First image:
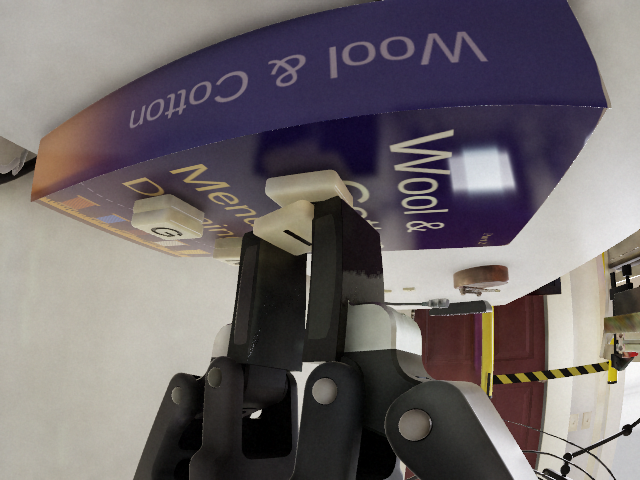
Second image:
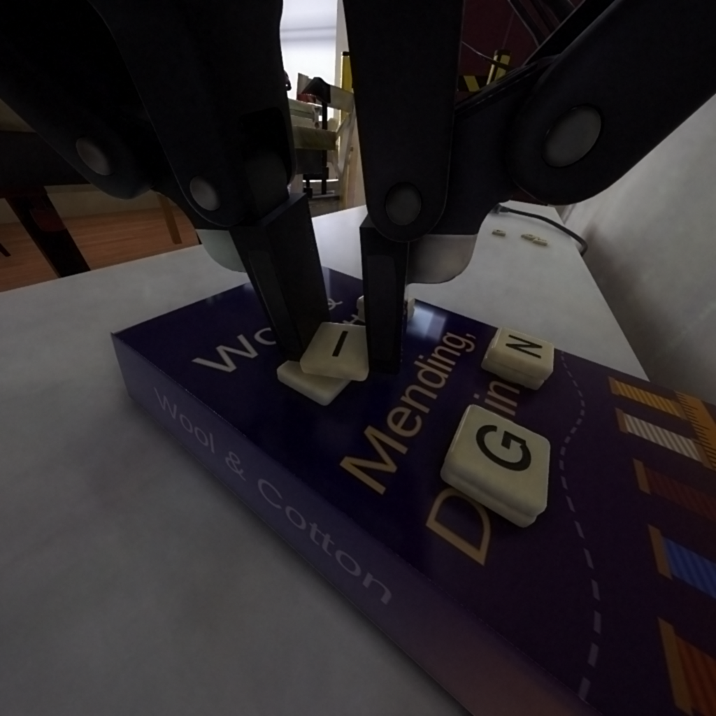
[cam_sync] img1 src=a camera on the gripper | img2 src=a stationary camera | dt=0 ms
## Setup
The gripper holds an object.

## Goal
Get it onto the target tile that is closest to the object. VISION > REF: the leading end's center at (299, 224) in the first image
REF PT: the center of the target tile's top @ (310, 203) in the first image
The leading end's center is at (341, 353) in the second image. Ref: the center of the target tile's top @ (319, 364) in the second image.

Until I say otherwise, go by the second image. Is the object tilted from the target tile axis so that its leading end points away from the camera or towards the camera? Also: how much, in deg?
away, 5.5°
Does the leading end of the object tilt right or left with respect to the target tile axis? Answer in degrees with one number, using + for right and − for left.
9.4
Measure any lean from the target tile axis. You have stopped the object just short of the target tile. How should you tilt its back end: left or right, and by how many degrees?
Right, 9.4°
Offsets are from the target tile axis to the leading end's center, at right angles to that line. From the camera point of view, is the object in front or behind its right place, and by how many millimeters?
Behind, 0.8 mm
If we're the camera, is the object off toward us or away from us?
away from us
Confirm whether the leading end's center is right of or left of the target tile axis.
right
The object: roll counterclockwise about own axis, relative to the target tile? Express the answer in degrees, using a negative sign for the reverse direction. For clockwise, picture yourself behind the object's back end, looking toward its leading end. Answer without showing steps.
17.9
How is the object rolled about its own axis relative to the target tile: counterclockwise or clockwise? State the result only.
counterclockwise
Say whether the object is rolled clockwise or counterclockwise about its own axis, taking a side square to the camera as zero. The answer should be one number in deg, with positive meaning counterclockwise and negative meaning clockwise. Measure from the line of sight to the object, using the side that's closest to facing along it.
-22.3
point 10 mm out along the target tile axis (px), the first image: (309, 239)
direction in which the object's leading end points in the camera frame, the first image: [0.02, -0.89, 0.45]
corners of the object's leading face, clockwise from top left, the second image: (322, 330), (378, 336), (365, 382), (300, 372)
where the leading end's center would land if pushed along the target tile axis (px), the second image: (341, 363)
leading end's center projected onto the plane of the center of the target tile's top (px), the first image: (300, 211)
